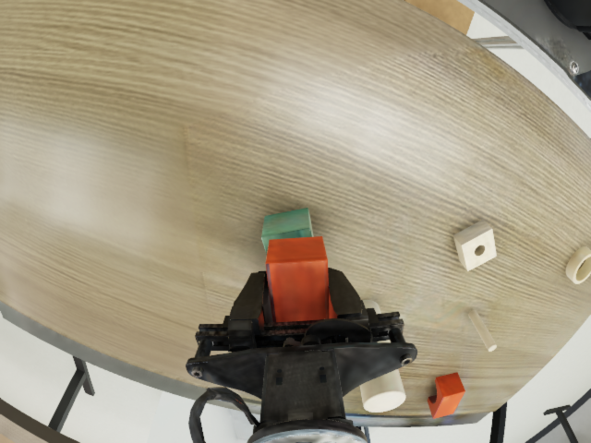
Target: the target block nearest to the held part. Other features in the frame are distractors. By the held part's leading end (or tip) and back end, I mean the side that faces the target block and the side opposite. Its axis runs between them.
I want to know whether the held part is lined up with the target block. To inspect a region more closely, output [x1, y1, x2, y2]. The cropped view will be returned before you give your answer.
[190, 180, 350, 340]
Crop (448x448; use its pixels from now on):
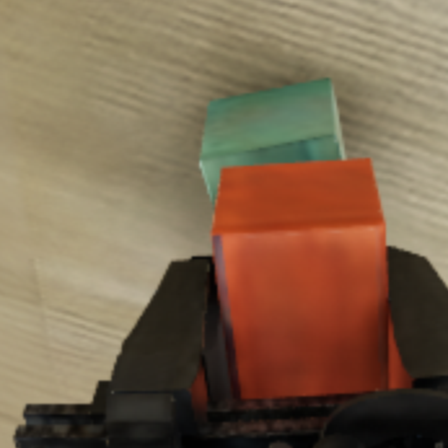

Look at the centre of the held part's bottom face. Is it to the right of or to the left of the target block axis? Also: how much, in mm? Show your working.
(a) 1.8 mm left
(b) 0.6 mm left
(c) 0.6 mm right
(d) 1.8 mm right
Leading end at [305, 288], target block at [297, 257]
Gap along the axis ≈ 11.7 mm
Pushed straight on, it lands at [305, 256]
Its miss has a component of 8.0 px right
Scale that way ≈ 4.36 px/mm
Offset = 8.0 / 4.36 = 1.8 mm
Answer: d

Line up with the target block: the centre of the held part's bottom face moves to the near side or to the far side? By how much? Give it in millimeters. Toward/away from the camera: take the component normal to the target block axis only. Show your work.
Leading end at [305, 288], target block at [297, 257]
Gap along the axis ≈ 11.7 mm
Pushed straight on, it lands at [305, 256]
Its miss has a component of 1.2 px to the near side
Scale that way ≈ 3.48 px/mm
Offset = 1.2 / 3.48 = 0.3 mm
Answer: 0.3 mm to the far side

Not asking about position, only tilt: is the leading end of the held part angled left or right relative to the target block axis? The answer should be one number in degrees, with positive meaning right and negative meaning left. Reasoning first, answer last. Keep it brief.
Leading end at [305, 288]
20 mm back along its center line: [307, 338]
If it were straight, that would be at [307, 350]
The difference has a component of 0.3 px right
At about 5.04 px/mm, that's 0.3 / 5.04 = 0.1 mm
Its back end leans asin(0.1 / 20) = 0° that way
Answer: 0

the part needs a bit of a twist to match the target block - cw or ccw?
ccw

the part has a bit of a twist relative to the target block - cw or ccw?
cw

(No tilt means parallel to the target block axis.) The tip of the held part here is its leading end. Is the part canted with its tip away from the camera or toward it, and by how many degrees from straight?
Tip away from the camera, 9°

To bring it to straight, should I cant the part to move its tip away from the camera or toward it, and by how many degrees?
Tip toward the camera, 9°
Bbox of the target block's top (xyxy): [196, 132, 383, 360]
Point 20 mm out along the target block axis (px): [297, 314]
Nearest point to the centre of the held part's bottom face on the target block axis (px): [297, 289]
